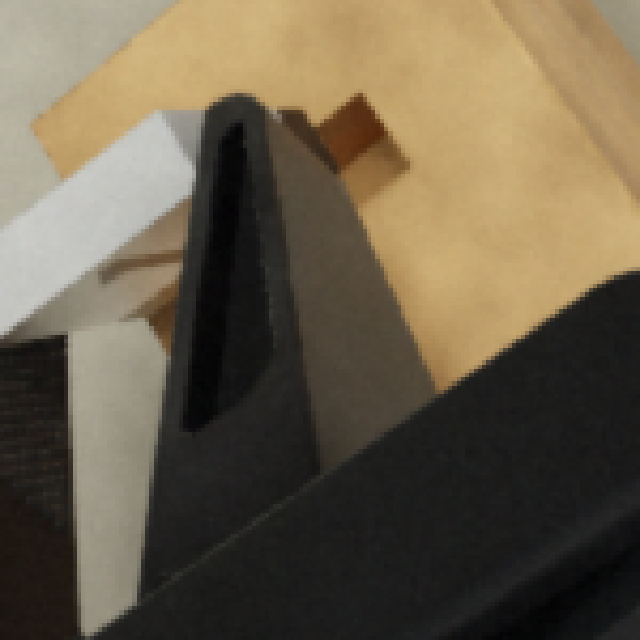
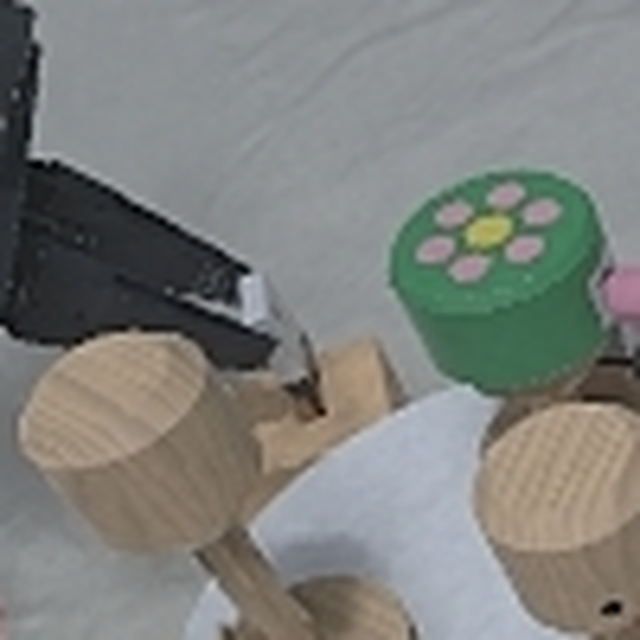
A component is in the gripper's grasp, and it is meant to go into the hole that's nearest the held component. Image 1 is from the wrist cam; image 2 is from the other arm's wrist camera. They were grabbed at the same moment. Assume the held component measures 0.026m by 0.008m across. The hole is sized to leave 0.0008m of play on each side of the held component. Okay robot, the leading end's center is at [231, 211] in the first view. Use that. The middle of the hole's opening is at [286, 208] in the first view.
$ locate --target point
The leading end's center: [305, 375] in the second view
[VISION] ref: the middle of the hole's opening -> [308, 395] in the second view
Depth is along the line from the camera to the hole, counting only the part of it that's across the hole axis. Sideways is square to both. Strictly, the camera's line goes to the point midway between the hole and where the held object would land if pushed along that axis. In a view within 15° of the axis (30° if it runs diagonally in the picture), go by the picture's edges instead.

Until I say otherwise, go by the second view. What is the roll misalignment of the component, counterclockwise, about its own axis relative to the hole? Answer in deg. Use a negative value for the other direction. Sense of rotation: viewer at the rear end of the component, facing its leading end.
-2
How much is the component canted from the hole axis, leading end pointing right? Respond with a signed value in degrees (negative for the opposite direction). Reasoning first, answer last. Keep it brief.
Leading end at [305, 375]
30 mm back along its center line: [260, 308]
If it were straight, that would be at [264, 307]
The difference has a component of 4.3 px left
At about 3.26 px/mm, that's 4.3 / 3.26 = 1.3 mm
Its rear end leans asin(1.3 / 30) = 2° that way, so its leading end points right
Final answer: 2
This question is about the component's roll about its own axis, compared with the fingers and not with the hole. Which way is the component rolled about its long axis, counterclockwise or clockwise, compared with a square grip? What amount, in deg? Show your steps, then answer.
Across its leading end, its midline runs from [294, 379] to [316, 370]
Square in the fingers, that would run from [294, 379] to [316, 371]
So it's rolled about 0°
Final answer: 0°
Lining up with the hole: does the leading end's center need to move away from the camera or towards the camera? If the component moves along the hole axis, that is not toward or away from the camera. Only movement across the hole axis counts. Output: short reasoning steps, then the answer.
The second view: leading end at [305, 375], hole at [308, 395]
The first view: leading end at [231, 211], hole at [286, 208]
Let g be the gap along the axis, d the offset away from the second view's camera, and s the offset to the right in the second view
s ≈ 2.5 mm
In the second view it looks 6.2 mm out along the axis: 0.8 g + 0.6 d = 6.2
In the first view it looks 0.2 mm across the axis (down is positive): 0.75 d - 0.67 s = 0.2
Solving: g = 5.9 mm, d = 2.5 mm
Final answer: Towards
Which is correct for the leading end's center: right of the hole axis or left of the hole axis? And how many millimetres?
Right, 2.5 mm
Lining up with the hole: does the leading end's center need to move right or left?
Left
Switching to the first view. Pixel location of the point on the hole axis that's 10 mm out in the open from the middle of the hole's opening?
[245, 208]
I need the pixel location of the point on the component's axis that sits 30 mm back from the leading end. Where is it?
[95, 227]
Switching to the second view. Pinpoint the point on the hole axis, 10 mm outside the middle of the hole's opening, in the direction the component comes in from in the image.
[295, 373]
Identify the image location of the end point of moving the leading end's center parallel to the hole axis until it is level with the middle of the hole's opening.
[312, 387]
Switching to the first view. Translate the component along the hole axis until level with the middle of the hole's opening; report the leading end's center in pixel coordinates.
[255, 211]
